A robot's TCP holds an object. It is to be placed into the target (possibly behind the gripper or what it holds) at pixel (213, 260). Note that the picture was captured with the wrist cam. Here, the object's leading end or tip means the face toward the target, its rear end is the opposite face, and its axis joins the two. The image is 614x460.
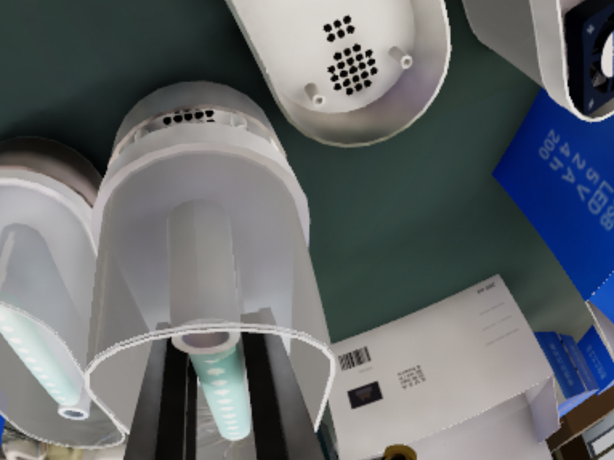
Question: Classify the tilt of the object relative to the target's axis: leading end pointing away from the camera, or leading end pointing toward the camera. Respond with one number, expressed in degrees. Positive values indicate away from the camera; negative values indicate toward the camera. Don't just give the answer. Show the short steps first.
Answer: If it were straight, the object would be seen about 52° from end-on
It's seen about 53° from end-on
Its rear end leans 53 - 52 = 1° away from the camera, so its leading end points toward the camera
So: -1
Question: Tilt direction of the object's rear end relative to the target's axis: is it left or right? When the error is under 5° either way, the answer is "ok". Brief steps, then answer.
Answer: Leading end at (215, 285)
50 mm back along its center line: (223, 382)
If it were straight, that would be at (225, 381)
The difference has a component of 2.0 px left
At about 2.52 px/mm, that's 2.0 / 2.52 = 0.8 mm
Its rear end leans asin(0.8 / 50) = 1° that way, so its leading end points right
So: ok
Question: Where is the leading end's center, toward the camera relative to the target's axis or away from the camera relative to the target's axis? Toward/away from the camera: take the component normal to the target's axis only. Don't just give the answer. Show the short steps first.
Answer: Leading end at (215, 285), target at (213, 260)
Gap along the axis ≈ 23.6 mm
Pushed straight in, it lands at (211, 249)
Its miss has a component of 12.0 px toward the camera
Scale that way ≈ 1.3 px/mm
Offset = 12.0 / 1.3 = 9.2 mm
So: Toward
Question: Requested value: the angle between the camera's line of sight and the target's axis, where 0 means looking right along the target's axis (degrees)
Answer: 48
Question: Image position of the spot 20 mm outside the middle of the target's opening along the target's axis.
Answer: (217, 290)
